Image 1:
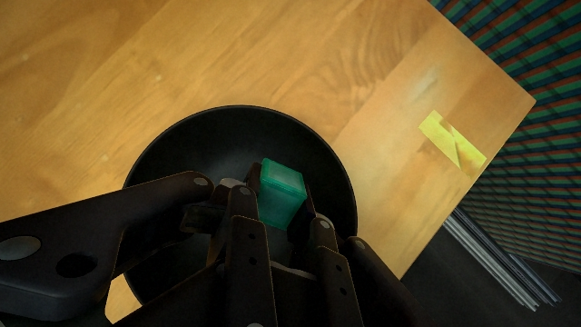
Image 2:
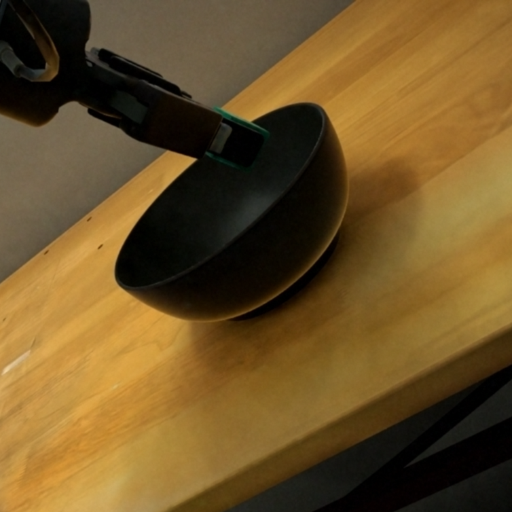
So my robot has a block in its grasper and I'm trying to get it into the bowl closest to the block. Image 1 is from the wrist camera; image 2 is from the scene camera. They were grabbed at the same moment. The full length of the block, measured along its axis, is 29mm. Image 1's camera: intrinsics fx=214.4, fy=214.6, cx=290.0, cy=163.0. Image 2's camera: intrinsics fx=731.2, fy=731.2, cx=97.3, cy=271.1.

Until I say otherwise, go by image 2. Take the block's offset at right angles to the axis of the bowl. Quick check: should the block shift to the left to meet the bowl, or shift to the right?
It should shift to the left.
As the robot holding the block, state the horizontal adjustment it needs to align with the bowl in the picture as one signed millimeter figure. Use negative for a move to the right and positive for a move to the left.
+37.1 mm
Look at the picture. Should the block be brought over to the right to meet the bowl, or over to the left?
left
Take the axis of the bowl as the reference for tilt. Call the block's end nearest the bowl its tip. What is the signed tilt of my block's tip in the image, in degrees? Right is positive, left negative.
23.3°
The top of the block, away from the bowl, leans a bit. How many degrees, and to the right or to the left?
23.3° to the left
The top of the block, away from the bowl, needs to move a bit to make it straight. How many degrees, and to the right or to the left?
23.3° to the right
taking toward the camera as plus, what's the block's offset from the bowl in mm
+6.4 mm
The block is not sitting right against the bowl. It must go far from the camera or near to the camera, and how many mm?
Far from the camera, by 6.4 mm.
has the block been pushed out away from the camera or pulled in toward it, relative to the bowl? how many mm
pulled in toward the camera, 6.4 mm
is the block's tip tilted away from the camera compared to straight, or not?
yes
